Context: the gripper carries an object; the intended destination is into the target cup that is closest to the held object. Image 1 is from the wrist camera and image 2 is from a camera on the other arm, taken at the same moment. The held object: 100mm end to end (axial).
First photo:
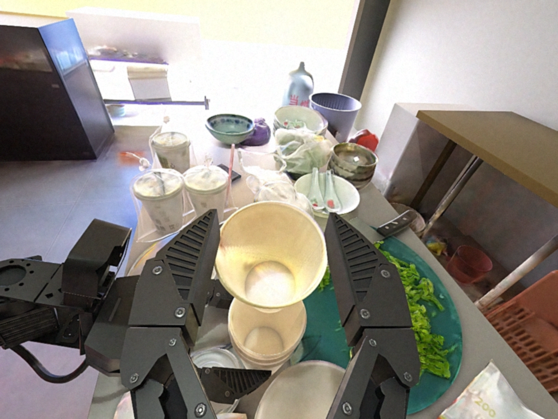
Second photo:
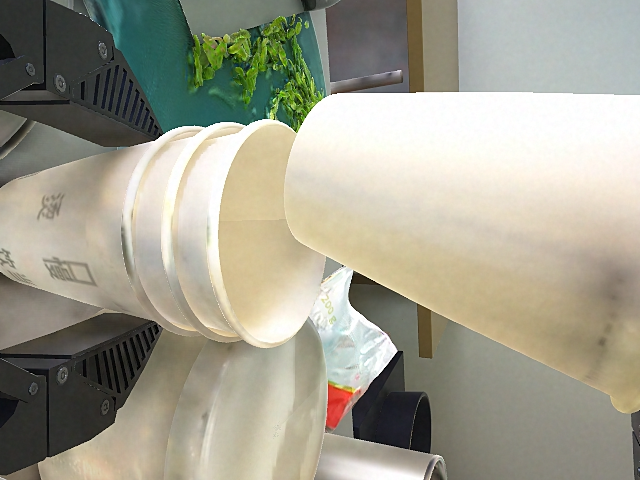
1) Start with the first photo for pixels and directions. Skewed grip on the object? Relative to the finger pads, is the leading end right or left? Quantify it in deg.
Right, 1 deg
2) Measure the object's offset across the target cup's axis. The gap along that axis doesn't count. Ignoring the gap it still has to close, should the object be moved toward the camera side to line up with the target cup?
Yes
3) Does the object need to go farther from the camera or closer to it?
Closer to the camera, by 21.2 mm.
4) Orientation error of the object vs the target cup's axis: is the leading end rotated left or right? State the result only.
Right
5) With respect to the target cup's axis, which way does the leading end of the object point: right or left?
Right
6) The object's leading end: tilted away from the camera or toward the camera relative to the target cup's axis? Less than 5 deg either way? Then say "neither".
Away
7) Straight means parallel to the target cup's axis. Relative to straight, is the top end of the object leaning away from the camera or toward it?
It leans 16 degrees toward the camera.
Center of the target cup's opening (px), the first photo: x=268, y=313
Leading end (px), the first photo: x=269, y=286
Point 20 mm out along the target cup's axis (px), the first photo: x=269, y=304
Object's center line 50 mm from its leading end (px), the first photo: x=270, y=270
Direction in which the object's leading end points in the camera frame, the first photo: [-0.04, 0.53, 0.85]
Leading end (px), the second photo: x=327, y=172
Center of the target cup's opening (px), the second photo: x=282, y=234
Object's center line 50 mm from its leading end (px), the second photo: x=473, y=208
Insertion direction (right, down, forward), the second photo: [-0.91, -0.01, 0.41]
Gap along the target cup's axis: 16.8 mm
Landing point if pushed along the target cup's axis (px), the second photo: x=284, y=174
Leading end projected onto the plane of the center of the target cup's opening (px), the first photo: x=268, y=294
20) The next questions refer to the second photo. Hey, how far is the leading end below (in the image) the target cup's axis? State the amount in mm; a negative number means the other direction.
-21.1
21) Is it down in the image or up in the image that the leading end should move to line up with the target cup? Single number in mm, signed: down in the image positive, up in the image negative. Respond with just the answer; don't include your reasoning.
21.1
